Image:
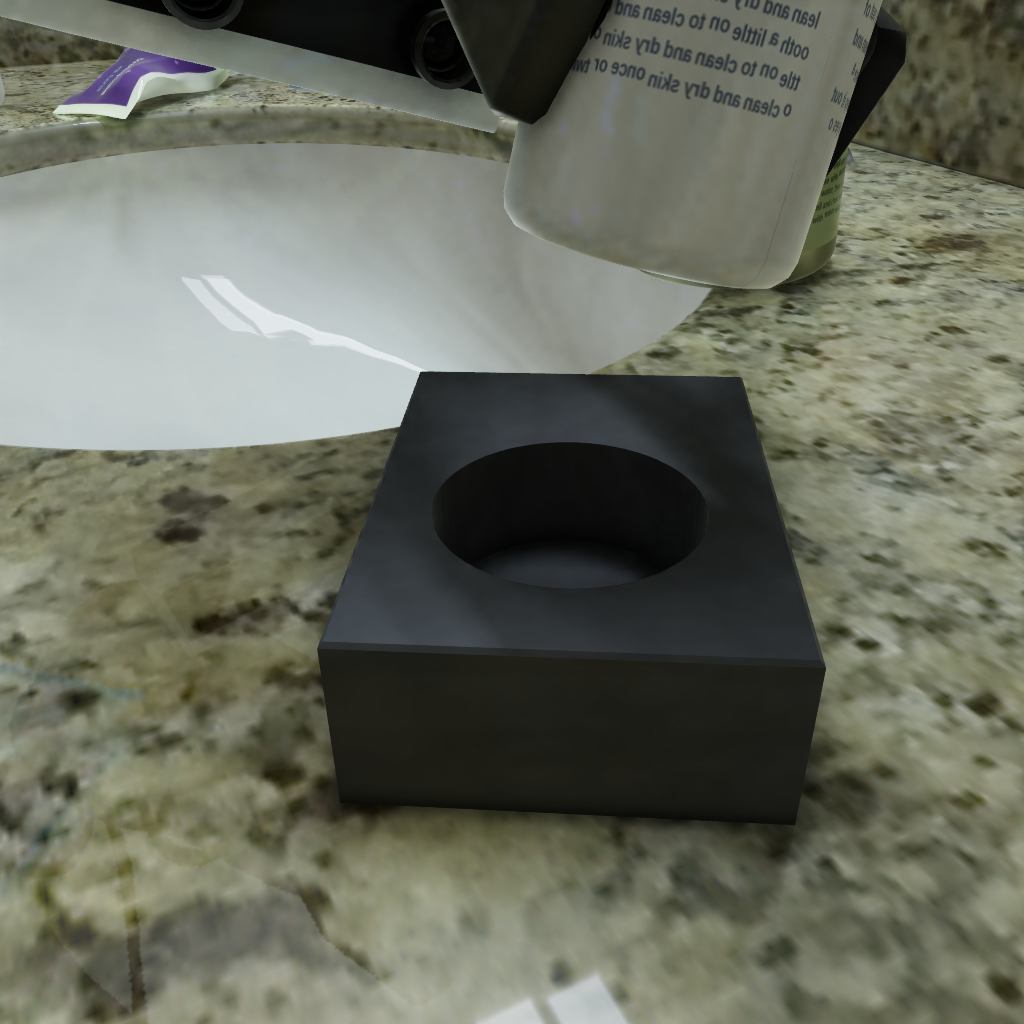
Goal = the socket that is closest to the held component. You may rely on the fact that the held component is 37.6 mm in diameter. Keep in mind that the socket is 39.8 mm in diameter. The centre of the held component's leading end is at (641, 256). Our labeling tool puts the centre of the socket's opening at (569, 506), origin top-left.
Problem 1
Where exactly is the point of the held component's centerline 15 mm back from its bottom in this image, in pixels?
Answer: (674, 133)
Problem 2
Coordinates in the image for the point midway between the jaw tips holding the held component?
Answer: (714, 93)
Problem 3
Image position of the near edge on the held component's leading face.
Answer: (652, 276)
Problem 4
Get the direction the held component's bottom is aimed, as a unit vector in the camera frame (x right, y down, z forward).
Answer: [-0.22, 0.91, 0.36]
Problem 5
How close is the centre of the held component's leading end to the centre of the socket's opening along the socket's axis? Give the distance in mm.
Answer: 36.0 mm
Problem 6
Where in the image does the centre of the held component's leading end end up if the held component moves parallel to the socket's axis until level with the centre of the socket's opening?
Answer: (627, 499)
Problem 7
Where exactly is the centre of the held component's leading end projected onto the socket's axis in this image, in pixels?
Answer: (573, 262)
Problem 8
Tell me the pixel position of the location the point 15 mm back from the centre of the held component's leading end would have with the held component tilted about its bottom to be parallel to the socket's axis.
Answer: (648, 132)
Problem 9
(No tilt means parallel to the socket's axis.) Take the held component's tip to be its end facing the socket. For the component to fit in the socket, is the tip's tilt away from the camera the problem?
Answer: No
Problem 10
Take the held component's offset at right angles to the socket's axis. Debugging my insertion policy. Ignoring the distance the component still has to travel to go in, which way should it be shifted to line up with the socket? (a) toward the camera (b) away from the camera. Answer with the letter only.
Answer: a
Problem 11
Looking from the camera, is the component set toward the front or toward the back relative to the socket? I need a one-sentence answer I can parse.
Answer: It is set toward the back.
